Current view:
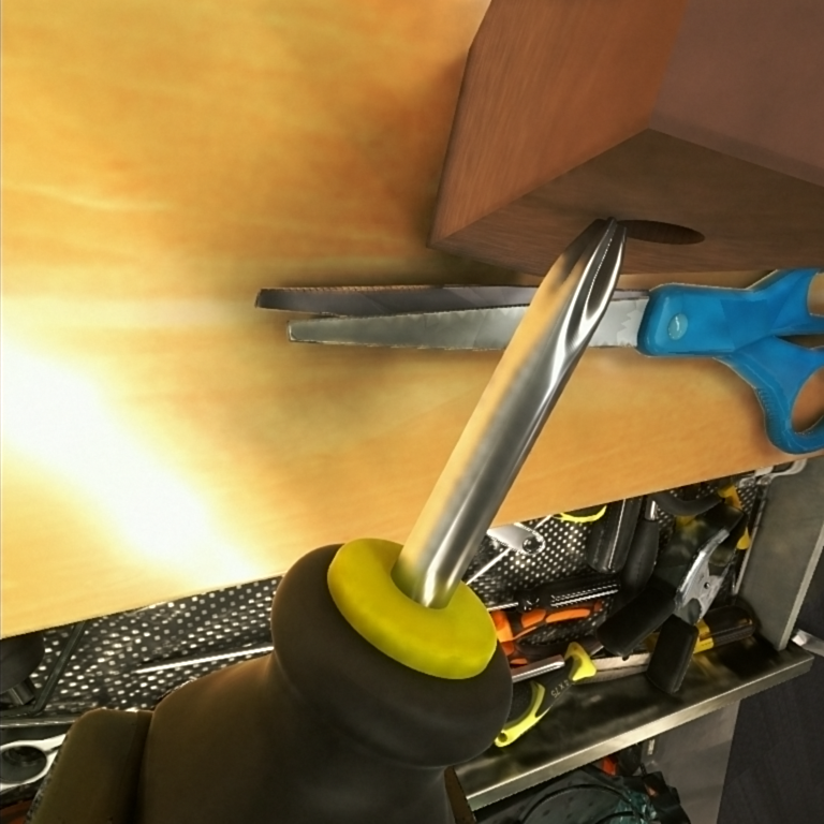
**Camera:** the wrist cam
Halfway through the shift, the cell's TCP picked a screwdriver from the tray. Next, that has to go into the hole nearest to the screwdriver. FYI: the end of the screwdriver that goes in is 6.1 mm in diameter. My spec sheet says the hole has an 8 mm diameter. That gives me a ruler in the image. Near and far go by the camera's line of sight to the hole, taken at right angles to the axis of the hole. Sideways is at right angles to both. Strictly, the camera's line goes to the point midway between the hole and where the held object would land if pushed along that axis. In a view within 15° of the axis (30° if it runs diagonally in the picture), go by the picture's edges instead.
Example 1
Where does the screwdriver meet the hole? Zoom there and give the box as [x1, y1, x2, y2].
[280, 90, 790, 600]
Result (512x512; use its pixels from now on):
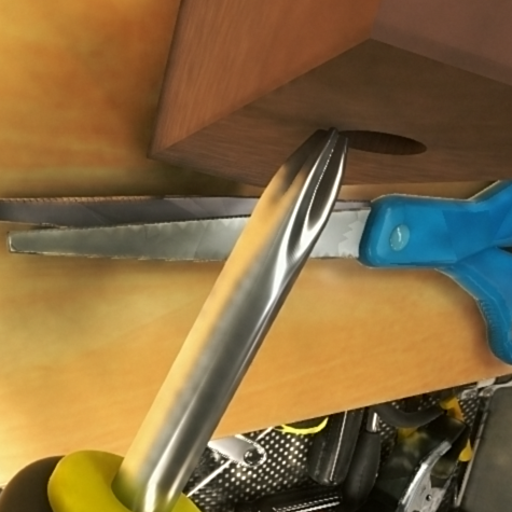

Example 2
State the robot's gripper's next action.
Swing the screwdriver's back end 10 degrees right and 13 degrees to the far side, pivoting on its leading end. Move the screwdriver 3.6 mm right and 3.0 mm to the far side. Then slide it straight in.

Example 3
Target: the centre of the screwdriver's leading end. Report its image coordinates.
(333, 135)

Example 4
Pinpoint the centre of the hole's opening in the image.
(376, 143)

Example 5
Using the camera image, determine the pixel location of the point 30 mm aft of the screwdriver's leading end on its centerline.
(170, 436)

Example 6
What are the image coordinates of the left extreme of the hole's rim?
(329, 136)

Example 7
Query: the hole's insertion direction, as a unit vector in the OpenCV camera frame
[0.22, -0.94, -0.26]

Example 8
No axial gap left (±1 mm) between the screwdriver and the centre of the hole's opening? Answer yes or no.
yes

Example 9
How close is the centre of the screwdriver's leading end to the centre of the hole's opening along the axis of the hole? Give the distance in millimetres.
0.5 mm

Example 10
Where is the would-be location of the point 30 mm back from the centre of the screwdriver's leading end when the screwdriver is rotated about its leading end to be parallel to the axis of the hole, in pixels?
(233, 440)

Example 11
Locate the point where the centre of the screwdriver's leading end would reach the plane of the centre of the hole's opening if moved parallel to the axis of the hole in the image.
(335, 128)
